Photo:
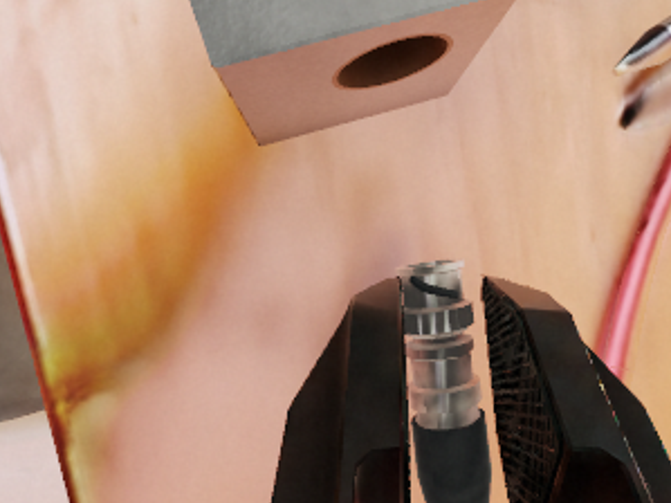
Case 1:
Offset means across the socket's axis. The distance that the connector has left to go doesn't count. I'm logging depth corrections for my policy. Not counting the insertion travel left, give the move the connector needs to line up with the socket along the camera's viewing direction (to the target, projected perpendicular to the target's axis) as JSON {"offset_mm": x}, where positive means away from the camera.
{"offset_mm": -2.7}
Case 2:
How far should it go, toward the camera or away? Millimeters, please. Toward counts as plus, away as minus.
+2.7 mm
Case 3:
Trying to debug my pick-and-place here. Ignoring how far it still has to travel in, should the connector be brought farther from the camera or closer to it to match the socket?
Closer
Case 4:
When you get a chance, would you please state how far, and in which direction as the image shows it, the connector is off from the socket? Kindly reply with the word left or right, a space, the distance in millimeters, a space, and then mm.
left 3.3 mm
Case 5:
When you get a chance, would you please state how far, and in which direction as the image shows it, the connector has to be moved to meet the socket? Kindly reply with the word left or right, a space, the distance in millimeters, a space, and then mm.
right 3.3 mm
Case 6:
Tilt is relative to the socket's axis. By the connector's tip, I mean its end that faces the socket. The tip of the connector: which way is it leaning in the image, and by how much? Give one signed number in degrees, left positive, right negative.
-9°
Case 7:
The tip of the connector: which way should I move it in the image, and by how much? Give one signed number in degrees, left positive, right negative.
9°
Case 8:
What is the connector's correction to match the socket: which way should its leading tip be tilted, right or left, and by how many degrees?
Left, 9 degrees
